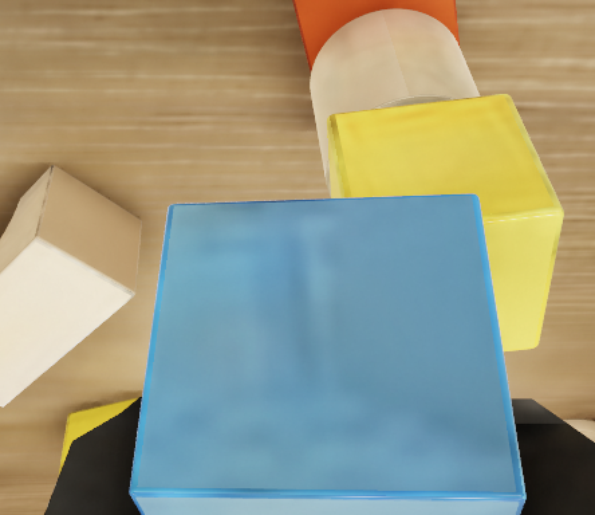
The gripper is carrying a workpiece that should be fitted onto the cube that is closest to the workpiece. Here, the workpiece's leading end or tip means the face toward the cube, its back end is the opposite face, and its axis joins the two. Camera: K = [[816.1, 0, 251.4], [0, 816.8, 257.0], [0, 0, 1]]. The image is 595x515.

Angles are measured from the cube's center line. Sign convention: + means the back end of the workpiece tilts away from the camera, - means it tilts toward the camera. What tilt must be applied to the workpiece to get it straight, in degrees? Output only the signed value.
-6.4

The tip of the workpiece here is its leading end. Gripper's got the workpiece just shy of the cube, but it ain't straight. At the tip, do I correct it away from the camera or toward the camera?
Away

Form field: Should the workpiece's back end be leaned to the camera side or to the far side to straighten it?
The back end should be leaned 6.4° to the camera side.

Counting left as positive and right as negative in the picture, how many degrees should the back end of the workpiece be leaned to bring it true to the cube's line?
-7.6°

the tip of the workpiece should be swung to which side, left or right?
left

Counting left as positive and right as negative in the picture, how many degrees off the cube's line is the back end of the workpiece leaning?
7.6°

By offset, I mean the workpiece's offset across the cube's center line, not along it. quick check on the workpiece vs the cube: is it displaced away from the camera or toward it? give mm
toward the camera, 11 mm

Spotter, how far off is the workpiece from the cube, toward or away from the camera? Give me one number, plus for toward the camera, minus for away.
+11 mm

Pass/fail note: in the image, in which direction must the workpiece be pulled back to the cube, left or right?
Right
